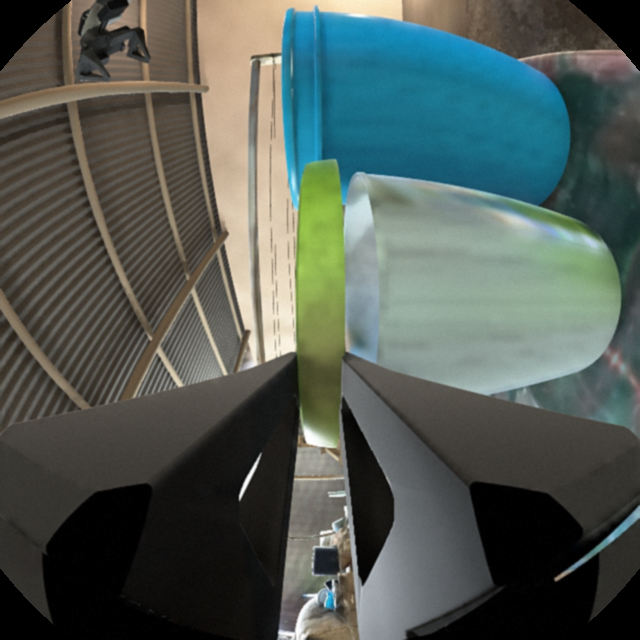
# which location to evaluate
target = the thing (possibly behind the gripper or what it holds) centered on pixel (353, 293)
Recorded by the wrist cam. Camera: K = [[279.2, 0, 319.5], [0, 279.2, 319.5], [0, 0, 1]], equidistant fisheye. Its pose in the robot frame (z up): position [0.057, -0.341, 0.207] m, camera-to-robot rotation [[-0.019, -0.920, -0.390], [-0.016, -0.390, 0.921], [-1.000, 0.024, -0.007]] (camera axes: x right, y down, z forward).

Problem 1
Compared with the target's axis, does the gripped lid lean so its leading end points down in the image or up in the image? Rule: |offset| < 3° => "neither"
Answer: neither

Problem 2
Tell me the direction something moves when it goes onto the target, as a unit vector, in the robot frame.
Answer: [0.00, 0.00, -1.00]

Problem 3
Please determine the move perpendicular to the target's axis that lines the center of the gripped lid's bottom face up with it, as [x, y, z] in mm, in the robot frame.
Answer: [-1.5, 20.2, 0.0]

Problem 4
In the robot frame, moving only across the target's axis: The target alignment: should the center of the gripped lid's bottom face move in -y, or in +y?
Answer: +y

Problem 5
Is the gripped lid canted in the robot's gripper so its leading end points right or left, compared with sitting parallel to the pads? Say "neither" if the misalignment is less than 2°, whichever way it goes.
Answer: right

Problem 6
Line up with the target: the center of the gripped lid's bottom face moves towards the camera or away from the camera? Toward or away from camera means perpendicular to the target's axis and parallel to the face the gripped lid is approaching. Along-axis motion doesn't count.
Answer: away

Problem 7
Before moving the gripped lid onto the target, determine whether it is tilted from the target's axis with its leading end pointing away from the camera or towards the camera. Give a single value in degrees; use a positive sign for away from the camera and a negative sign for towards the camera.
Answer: -1

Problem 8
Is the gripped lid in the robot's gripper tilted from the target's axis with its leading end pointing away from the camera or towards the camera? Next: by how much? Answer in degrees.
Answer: 1° towards

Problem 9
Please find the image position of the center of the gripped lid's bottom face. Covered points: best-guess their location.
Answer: [333, 303]

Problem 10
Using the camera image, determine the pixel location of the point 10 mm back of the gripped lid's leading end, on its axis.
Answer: [313, 303]

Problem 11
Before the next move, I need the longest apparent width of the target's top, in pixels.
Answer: 244

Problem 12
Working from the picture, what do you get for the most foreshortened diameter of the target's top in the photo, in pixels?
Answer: 37

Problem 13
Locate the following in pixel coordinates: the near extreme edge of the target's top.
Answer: [380, 290]

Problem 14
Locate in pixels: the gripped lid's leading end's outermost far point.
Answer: [329, 302]

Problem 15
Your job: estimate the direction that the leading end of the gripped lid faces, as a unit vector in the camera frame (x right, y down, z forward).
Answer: [1.00, 0.00, 0.00]

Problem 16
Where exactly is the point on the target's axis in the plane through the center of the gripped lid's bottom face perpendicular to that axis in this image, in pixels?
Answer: [331, 294]

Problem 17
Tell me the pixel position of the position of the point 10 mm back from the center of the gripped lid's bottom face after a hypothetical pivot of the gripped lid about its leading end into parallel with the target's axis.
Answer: [313, 304]

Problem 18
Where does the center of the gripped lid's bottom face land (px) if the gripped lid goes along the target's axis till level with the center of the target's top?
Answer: [359, 303]
